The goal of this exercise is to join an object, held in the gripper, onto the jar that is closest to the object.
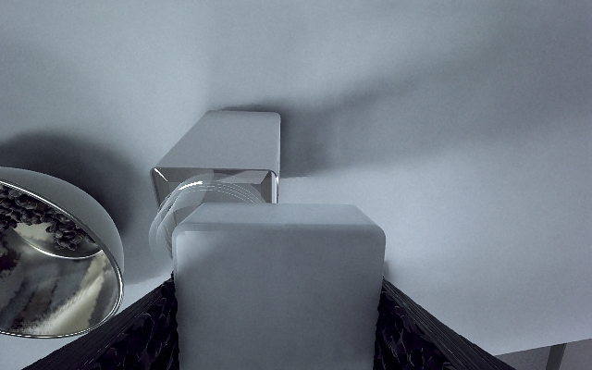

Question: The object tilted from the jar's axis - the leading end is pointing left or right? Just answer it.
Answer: right

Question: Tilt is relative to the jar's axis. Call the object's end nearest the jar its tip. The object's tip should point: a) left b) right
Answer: a

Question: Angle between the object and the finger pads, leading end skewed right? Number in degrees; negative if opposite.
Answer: -1

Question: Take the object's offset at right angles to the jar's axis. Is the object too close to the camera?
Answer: Yes.

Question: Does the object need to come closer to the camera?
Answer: No.

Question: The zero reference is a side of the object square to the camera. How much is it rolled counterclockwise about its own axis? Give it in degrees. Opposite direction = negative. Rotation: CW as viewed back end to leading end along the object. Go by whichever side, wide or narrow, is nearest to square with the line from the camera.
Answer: 0

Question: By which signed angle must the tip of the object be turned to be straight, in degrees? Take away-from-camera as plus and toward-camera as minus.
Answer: -19°

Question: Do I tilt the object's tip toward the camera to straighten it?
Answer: Yes.
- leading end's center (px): [279, 280]
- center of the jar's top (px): [209, 247]
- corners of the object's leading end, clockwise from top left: [196, 201], [363, 204], [352, 348], [201, 350]
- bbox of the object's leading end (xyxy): [196, 201, 363, 350]
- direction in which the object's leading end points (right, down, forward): [-0.05, -0.18, 0.98]
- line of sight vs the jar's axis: 44 degrees
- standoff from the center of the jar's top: 22.3 mm
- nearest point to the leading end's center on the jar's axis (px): [195, 288]
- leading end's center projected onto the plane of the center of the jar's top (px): [280, 240]
